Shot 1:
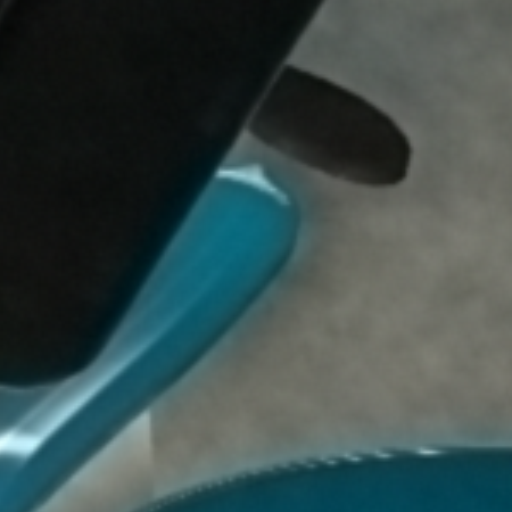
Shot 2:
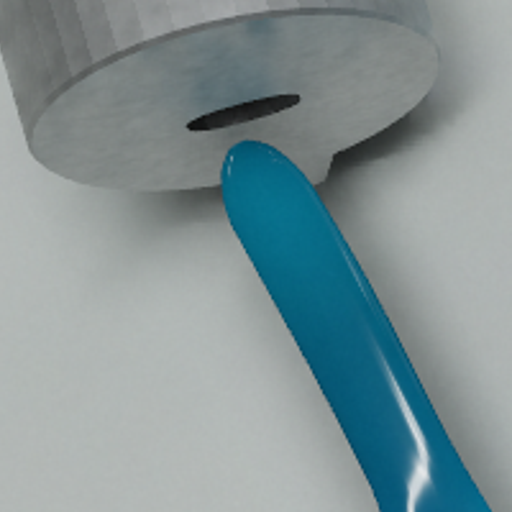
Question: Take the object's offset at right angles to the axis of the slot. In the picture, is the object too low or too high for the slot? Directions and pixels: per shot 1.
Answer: It's too low in the picture.
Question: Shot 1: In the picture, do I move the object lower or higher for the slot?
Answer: Move it higher in the picture.
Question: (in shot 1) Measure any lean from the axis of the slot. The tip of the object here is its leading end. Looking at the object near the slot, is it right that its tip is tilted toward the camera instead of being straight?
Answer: No
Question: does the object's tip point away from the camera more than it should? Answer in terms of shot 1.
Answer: yes
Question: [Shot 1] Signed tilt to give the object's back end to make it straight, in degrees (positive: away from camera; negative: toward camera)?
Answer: +7.8°
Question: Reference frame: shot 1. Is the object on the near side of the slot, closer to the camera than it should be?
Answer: No
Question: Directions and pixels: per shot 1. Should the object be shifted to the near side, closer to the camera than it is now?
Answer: Yes
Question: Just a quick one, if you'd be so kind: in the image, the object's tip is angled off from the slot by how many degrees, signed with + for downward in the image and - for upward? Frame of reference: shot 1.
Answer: -8.7°
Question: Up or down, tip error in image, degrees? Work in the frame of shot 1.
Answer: Up 8.7°
